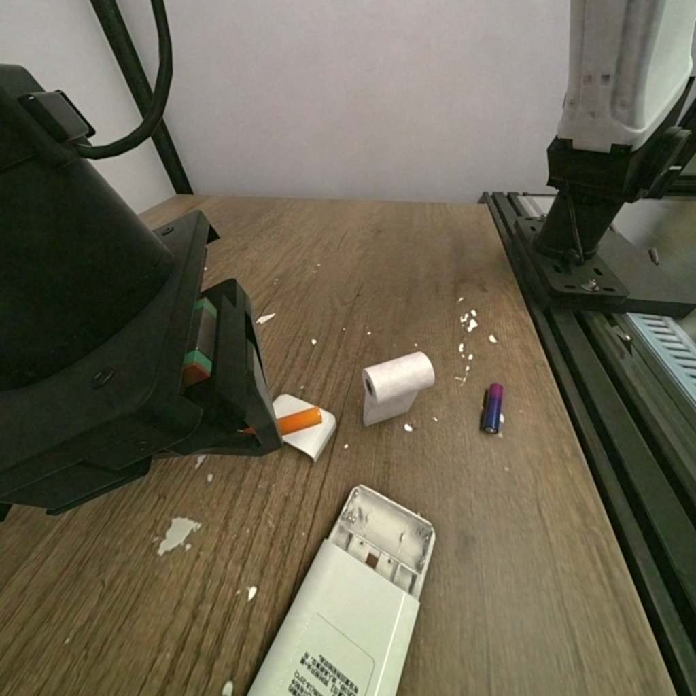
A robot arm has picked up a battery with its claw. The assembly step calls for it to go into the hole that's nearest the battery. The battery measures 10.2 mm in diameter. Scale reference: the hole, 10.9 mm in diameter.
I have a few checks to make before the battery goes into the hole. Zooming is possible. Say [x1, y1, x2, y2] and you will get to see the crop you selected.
[280, 320, 440, 480]
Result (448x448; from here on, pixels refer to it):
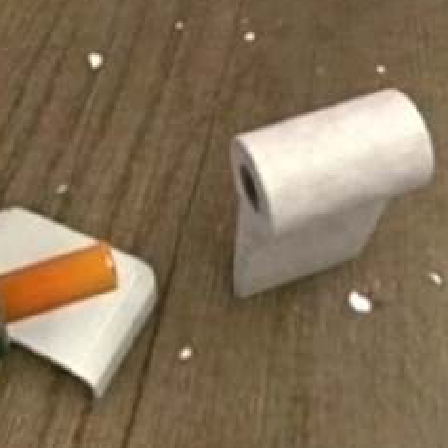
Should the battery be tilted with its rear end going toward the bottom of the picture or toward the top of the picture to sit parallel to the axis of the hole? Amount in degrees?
down, 0.8°
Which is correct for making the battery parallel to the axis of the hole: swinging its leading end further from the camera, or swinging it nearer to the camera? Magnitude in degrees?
further, 6.4°
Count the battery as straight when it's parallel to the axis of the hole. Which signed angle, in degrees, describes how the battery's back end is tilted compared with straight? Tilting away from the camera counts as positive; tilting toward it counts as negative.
+6.4°
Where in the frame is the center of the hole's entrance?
(249,188)
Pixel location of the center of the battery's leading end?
(114,264)
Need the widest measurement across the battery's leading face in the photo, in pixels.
51 px
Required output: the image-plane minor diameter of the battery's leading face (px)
3 px
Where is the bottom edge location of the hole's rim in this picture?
(258,212)
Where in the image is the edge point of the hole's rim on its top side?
(241,163)
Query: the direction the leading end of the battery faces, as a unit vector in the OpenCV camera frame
[0.95, -0.28, 0.10]
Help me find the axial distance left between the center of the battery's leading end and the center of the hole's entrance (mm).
32 mm
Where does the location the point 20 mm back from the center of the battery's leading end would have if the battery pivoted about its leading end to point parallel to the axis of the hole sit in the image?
(18,296)
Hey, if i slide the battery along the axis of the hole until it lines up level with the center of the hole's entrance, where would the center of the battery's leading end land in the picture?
(258,215)
